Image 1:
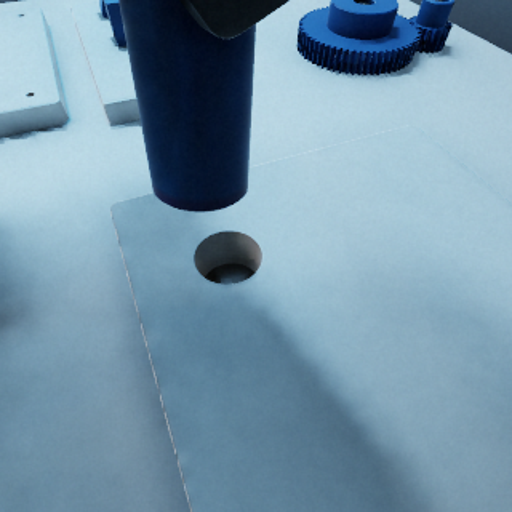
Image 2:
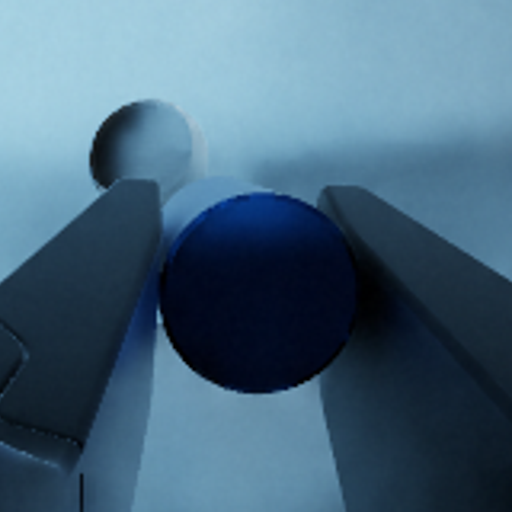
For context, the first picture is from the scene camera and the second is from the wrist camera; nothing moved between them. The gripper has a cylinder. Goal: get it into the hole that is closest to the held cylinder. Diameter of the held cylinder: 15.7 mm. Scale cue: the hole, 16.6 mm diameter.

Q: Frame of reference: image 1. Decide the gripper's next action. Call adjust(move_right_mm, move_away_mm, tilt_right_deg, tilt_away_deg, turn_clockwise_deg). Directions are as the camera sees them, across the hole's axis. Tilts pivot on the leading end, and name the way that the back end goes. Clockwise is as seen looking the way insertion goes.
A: adjust(3.7, 7.0, -4, -9, 0)
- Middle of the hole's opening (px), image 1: [228, 255]
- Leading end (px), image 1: [201, 187]
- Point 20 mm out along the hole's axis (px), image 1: [222, 192]
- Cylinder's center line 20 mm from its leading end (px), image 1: [192, 42]
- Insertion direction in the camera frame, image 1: [-0.01, 0.55, 0.83]
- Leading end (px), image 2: [219, 241]
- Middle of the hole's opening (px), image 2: [149, 159]
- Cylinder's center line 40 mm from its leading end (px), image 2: [250, 281]
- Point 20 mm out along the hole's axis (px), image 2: [169, 182]
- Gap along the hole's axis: 2.74 cm
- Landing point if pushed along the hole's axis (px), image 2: [184, 200]
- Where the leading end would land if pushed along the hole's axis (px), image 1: [215, 280]

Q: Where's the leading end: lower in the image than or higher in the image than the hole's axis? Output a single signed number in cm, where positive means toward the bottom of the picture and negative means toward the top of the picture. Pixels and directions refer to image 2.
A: 0.61

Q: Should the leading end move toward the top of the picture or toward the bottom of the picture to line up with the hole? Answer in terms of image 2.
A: Up

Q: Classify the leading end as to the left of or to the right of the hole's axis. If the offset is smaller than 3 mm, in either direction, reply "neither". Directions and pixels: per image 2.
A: Right
